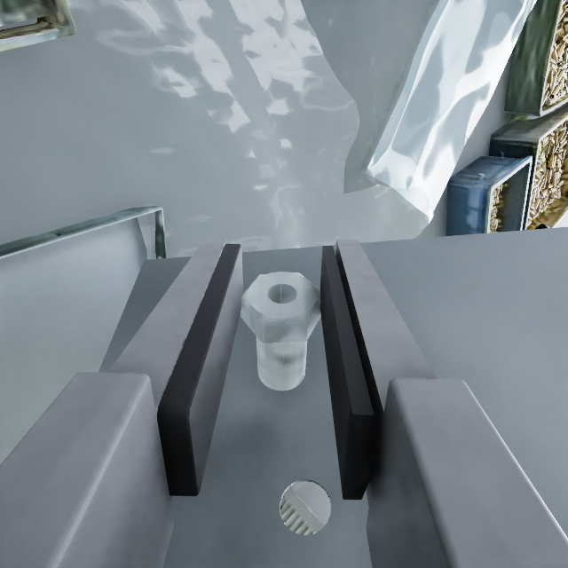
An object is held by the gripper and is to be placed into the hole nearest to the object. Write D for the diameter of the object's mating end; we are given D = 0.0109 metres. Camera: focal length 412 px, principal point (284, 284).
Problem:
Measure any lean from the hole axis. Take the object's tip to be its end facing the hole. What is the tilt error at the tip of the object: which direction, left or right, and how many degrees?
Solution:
Left, 7°
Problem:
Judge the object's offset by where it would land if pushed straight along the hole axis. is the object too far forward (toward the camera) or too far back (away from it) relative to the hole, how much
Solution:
too far back, 24 mm
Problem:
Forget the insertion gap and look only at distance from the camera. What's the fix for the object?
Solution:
Move it toward the camera.
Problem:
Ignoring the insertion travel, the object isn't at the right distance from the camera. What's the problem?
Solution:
It's too far from the camera.
